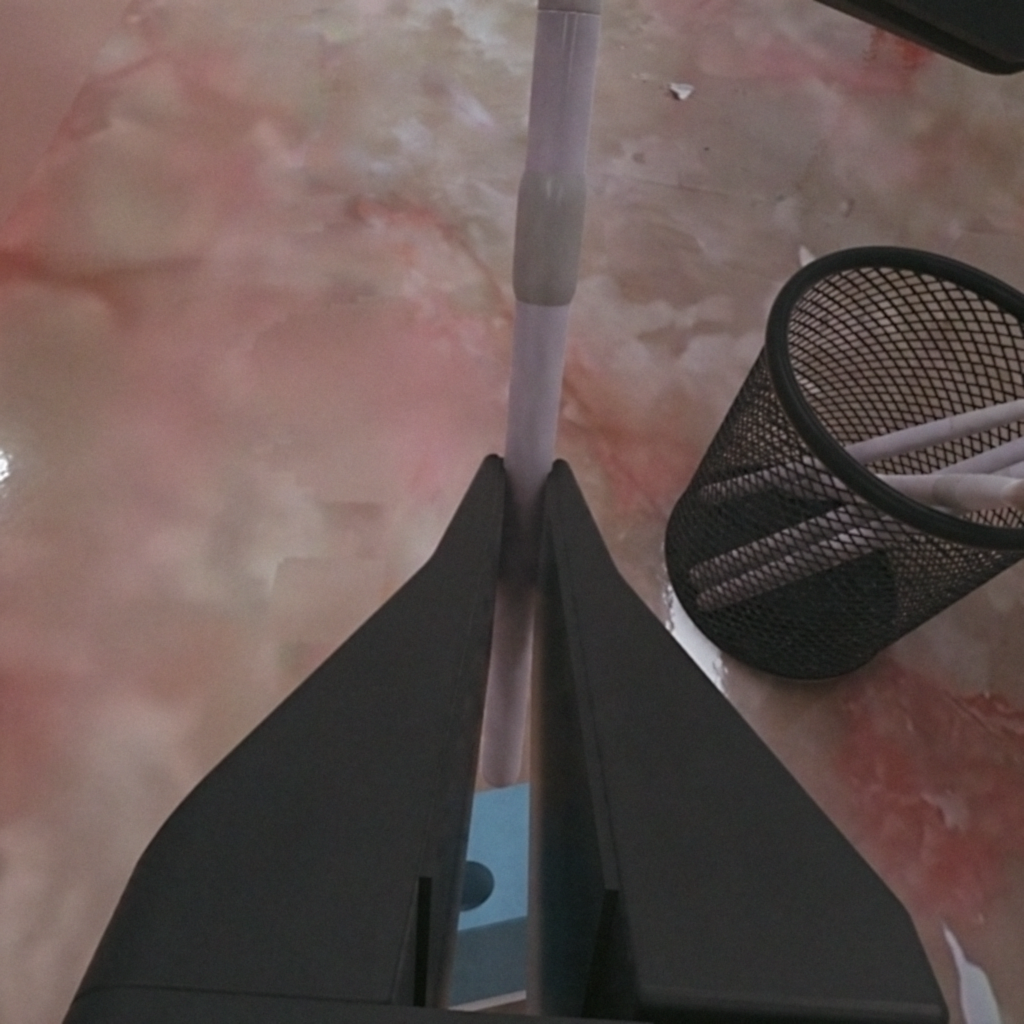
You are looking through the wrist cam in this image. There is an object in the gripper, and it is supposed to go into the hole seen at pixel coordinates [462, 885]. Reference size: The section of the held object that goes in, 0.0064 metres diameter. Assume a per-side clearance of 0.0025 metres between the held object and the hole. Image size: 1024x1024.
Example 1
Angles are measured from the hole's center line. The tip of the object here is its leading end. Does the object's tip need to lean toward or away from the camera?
It needs to lean toward the camera.
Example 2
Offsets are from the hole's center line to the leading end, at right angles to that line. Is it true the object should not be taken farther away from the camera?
No
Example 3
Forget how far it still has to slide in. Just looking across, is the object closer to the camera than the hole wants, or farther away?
closer
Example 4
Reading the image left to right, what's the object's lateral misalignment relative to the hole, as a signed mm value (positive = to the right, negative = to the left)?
+8.5 mm
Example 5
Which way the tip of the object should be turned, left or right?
It should be turned to the right.
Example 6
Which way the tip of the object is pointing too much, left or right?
It points too much to the left.
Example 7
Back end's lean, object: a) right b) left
a
